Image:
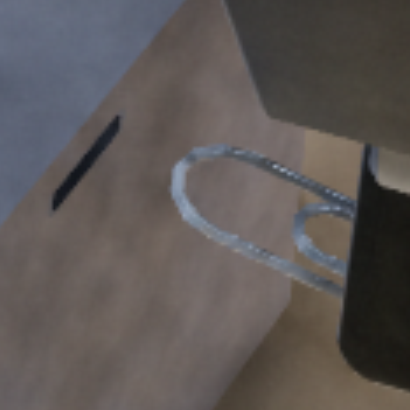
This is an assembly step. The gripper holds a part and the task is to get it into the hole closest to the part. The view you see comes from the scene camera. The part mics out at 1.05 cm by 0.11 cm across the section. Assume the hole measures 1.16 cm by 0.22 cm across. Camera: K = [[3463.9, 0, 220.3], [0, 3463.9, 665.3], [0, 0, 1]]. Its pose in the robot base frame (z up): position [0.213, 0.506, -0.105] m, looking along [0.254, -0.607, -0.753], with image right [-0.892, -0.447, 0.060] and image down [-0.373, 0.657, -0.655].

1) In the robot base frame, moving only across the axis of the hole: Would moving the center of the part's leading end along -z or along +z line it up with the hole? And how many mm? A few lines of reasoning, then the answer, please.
Move down in the image ≈ 2.0 mm, along [0.00, 0.69, -0.72]
Move farther from the camera ≈ 1.0 mm, along [0.00, -0.72, -0.69]
z: 2.0 × -0.72 + 1.0 × -0.69 = -2.1 mm
Answer: -z, 2.1 mm
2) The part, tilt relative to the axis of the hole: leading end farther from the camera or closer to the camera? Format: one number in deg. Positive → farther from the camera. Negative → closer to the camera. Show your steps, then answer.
If it were straight, the part would be seen about 72° from end-on
It's seen about 88° from end-on
Its back end leans 88 - 72 = 16° farther from the camera, so its leading end points closer to the camera
Answer: -16
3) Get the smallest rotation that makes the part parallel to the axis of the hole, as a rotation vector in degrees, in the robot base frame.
[0, 14, -8]
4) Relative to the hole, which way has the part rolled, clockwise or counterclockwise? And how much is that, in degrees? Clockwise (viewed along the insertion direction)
clockwise, 1°
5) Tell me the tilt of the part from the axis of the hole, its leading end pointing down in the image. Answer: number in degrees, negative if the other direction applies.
-4
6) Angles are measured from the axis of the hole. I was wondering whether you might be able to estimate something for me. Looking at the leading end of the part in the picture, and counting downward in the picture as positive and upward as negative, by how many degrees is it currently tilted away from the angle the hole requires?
-4°
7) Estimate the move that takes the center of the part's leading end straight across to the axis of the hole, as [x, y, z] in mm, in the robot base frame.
[0.0, 0.7, -2.2]
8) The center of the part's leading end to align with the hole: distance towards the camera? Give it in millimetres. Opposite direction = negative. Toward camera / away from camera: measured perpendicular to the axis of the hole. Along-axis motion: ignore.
-1.0
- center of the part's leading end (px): [173, 167]
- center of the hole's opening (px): [86, 162]
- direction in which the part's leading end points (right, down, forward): [-0.91, -0.42, -0.03]
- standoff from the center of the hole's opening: 7.3 mm
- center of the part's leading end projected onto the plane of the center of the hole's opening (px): [91, 136]
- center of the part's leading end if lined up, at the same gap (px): [168, 193]
